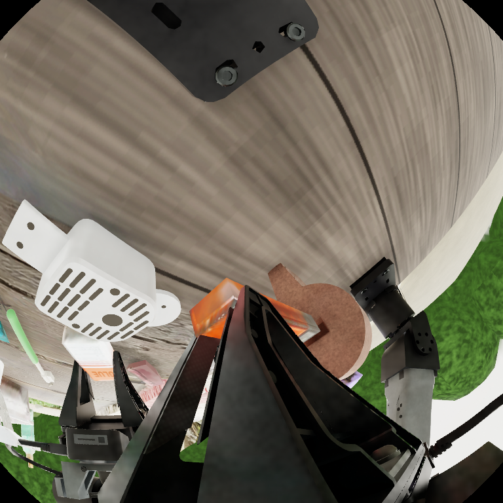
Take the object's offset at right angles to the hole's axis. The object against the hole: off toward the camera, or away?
toward the camera
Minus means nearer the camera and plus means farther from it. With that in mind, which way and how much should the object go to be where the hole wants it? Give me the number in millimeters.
+1.6 mm
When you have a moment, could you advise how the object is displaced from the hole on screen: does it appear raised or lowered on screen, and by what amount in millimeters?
Lowered, 1.7 mm
